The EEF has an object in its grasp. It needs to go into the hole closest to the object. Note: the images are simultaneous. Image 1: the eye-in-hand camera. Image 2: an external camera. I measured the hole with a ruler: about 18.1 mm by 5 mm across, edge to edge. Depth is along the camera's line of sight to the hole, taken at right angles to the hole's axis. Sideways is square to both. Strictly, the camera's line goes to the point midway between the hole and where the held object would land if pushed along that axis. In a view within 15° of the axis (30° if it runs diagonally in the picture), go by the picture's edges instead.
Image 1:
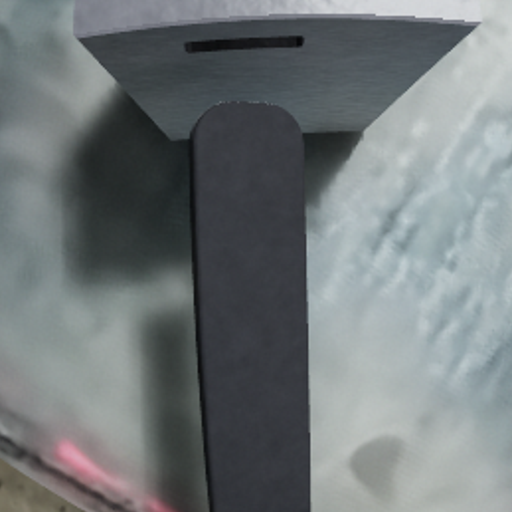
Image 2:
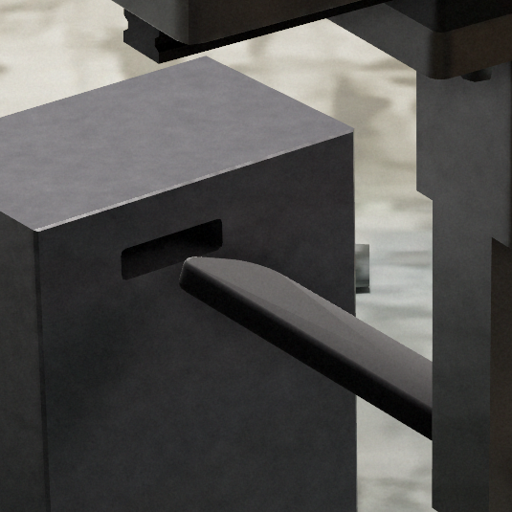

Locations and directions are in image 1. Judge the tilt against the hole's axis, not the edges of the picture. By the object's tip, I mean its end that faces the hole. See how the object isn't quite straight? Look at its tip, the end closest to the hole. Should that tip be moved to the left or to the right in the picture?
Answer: Left
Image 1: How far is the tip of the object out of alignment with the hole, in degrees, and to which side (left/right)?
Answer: 2 degrees, right
